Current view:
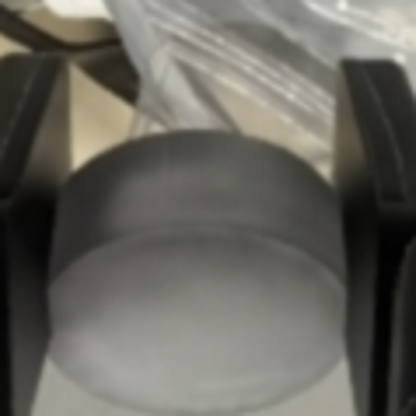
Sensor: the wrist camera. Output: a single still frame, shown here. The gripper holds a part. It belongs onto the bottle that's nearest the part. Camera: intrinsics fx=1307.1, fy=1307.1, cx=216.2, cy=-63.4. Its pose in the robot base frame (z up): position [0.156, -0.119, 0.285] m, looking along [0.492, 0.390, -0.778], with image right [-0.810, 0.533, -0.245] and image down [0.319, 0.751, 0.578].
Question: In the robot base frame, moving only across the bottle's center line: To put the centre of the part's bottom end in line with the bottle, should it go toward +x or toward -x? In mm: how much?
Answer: -x, 2.5 mm
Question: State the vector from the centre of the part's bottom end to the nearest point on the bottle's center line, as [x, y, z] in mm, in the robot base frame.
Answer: [-2.5, -0.4, 0.0]
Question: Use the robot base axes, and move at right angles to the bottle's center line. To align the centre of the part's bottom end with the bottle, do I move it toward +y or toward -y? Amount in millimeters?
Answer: -y, 0.4 mm
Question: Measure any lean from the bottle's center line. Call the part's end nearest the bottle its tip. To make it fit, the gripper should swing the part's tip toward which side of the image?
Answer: Right
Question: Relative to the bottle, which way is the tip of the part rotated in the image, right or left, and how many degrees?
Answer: Left, 14.7 degrees
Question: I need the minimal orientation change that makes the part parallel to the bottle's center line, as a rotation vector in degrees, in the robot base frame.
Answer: [9, 12, 0]
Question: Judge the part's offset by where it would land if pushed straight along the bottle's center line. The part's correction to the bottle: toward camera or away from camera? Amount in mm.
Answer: Toward camera, 2.1 mm.
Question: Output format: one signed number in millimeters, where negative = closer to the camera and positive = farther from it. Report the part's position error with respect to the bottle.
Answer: 2.1
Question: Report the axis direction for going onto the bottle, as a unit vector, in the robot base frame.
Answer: [0.00, 0.00, -1.00]
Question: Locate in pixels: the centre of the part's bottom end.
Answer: (196, 228)
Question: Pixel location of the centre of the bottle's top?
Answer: (231, 172)
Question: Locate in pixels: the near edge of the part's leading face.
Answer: (229, 125)
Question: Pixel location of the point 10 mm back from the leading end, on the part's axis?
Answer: (196, 314)
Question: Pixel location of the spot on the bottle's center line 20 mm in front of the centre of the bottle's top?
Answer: (178, 333)
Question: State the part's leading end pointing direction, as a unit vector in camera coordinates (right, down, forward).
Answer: [-0.01, -0.62, 0.79]
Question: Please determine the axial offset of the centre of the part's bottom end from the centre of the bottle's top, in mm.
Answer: 6.5 mm
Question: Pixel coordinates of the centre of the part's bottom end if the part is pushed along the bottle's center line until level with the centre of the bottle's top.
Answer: (213, 180)
